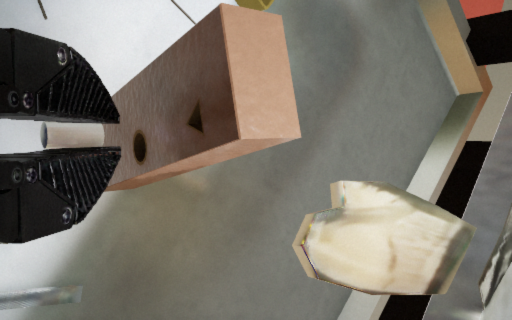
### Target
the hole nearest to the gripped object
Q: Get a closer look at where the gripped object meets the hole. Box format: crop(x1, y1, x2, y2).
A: crop(10, 60, 160, 210)
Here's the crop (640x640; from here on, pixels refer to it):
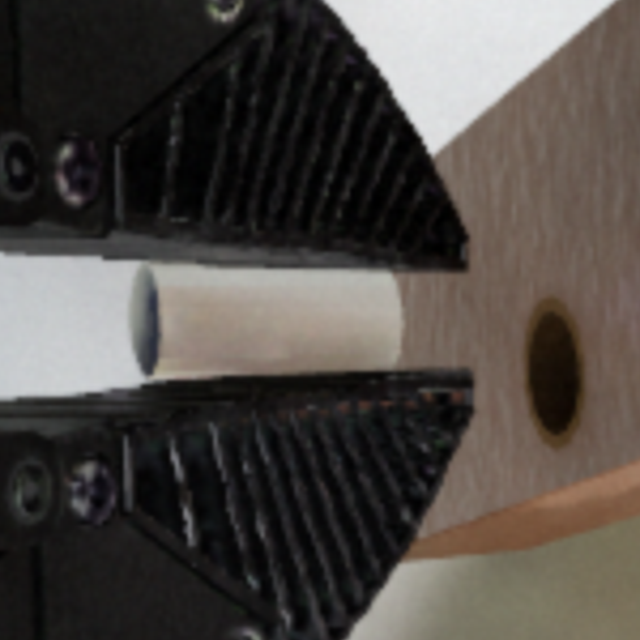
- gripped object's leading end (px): (387, 320)
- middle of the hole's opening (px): (553, 373)
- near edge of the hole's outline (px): (579, 373)
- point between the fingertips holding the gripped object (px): (359, 320)
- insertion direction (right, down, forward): [0.78, -0.06, 0.62]
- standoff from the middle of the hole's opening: 18 mm
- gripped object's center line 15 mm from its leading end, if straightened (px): (244, 322)

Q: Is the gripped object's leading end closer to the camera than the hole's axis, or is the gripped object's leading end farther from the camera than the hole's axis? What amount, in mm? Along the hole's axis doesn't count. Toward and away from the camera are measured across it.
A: 2 mm farther

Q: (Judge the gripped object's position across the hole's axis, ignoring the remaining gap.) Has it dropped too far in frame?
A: No

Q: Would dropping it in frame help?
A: Yes

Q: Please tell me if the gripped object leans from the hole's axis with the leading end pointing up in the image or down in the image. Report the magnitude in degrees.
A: 1° down
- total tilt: 1°
